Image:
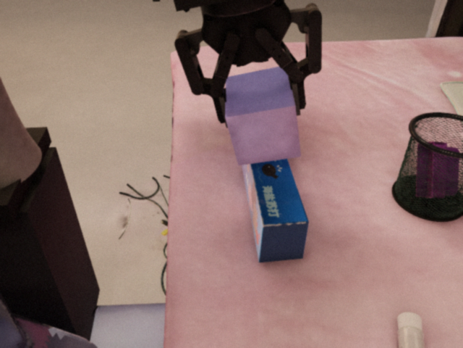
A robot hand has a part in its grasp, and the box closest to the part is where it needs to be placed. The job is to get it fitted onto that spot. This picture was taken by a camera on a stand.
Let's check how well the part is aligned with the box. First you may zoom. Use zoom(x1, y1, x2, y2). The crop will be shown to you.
zoom(150, 30, 420, 300)
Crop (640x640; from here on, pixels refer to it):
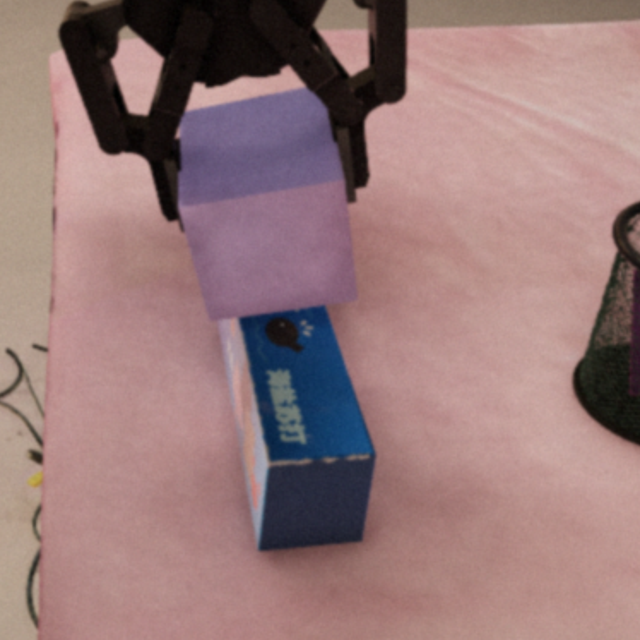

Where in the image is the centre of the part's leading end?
(278, 260)

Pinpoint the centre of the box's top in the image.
(281, 308)

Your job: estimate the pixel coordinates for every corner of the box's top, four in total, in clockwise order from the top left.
(213, 205), (291, 202), (378, 455), (267, 461)

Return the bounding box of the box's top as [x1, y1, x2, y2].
[213, 202, 378, 461]

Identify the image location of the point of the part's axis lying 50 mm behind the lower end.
(263, 179)

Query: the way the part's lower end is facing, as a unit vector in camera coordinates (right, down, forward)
[0.20, 0.66, 0.72]

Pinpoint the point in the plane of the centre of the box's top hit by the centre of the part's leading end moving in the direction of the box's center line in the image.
(276, 294)

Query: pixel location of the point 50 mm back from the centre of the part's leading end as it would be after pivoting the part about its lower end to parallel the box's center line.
(285, 166)

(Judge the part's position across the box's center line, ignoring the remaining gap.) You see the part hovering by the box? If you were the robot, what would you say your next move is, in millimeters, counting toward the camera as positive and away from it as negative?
+12.3 mm

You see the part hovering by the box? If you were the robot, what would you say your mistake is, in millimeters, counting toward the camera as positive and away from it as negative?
-12.3 mm

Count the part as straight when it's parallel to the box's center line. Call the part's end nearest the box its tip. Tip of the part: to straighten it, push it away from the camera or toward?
Toward

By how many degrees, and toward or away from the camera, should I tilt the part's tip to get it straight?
12 degrees, toward the camera.

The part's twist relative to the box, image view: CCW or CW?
CW

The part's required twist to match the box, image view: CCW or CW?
CCW

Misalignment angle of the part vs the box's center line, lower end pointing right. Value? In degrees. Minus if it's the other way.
11

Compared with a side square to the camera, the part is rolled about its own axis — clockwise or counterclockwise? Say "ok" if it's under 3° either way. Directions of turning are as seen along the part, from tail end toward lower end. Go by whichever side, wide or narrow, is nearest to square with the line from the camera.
clockwise

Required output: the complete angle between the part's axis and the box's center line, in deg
16°
